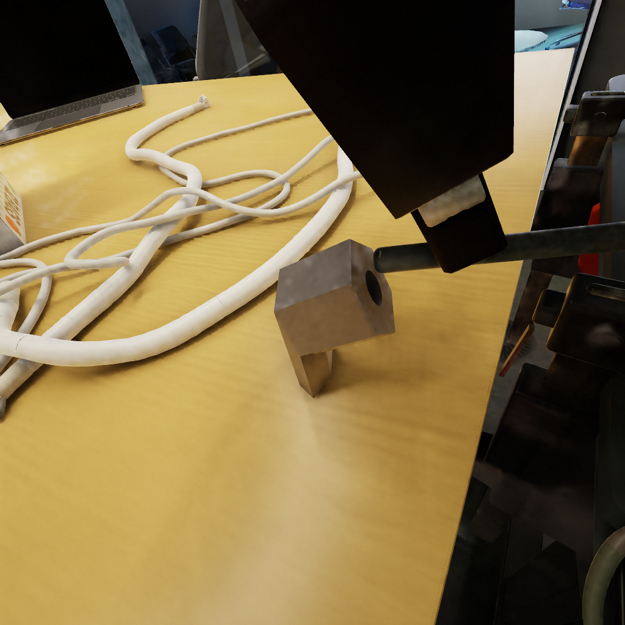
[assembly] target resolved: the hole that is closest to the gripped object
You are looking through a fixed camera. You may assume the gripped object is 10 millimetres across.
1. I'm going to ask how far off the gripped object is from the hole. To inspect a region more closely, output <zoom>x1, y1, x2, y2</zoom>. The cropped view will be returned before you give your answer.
<zoom>320, 210, 450, 340</zoom>
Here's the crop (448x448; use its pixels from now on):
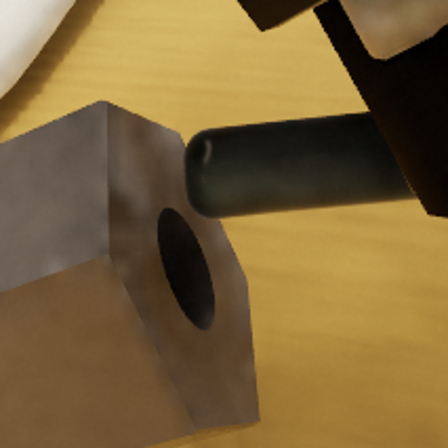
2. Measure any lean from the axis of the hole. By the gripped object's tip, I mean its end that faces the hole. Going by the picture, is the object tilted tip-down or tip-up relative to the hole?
tip-up
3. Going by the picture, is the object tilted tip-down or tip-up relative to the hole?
tip-up
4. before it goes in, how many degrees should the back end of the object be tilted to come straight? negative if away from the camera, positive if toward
+21°
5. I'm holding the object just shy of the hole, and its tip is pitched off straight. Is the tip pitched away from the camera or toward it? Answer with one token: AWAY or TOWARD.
TOWARD
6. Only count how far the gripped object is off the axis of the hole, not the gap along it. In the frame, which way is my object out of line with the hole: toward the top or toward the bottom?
top
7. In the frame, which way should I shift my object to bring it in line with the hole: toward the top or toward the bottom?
bottom
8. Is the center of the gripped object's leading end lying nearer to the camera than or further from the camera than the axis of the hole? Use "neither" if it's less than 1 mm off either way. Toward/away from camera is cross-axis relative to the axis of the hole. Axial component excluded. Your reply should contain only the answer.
neither
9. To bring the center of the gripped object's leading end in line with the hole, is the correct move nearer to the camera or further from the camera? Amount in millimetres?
0 mm
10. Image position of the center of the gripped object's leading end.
(185, 176)
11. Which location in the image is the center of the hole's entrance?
(187, 268)
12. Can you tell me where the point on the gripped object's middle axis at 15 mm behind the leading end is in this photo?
(324, 162)
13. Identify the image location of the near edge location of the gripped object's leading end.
(188, 178)
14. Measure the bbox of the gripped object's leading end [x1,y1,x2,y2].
[181, 135, 189, 217]
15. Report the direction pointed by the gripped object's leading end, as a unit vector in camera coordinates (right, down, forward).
[-0.99, 0.08, 0.13]
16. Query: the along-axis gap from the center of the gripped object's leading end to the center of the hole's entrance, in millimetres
4 mm
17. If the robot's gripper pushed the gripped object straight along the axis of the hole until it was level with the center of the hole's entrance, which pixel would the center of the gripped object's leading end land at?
(157, 187)
